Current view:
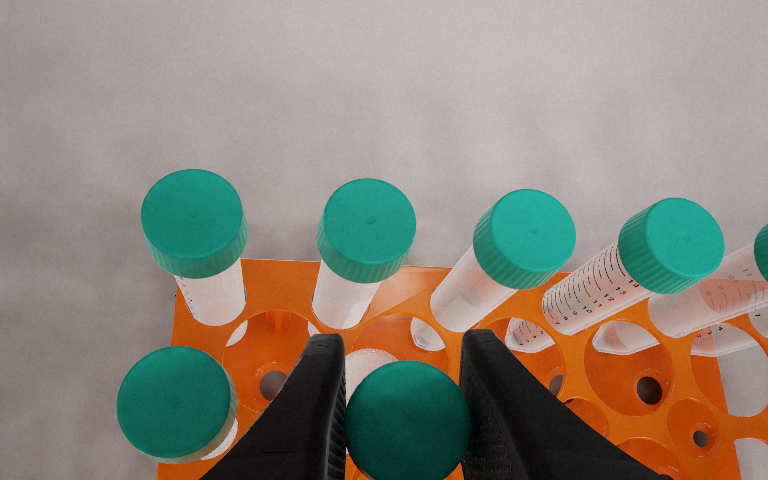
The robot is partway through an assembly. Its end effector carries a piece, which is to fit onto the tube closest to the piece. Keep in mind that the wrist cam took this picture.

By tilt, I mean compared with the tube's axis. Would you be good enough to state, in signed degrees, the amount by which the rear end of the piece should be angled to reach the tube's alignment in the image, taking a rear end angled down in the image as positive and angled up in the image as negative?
-3°

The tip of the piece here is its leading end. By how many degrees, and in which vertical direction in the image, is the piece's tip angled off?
3° up

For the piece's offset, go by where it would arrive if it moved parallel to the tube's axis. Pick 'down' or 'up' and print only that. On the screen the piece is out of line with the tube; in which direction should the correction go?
up

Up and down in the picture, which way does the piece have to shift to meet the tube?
Up

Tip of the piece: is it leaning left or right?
Right.

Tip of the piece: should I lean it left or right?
Left.

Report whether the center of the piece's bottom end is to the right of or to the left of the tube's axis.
right

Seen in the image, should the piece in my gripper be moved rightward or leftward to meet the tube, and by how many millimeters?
Leftward, 4.6 mm

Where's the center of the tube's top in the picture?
(370, 391)

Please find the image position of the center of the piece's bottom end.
(405, 426)

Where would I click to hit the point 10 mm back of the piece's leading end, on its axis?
(408, 423)

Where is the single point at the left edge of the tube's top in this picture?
(327, 390)

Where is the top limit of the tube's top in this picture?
(370, 348)

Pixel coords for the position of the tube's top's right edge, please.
(413, 392)

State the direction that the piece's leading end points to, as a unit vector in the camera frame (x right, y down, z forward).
[-0.02, 0.32, 0.95]

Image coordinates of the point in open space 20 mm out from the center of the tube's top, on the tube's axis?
(388, 374)

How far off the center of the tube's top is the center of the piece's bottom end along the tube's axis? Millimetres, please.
Unclear from nearly end-on: roughly 0 to 12 mm. A side view would help.

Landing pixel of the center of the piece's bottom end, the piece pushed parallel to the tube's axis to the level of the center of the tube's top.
(394, 430)

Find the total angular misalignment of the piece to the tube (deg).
9 degrees
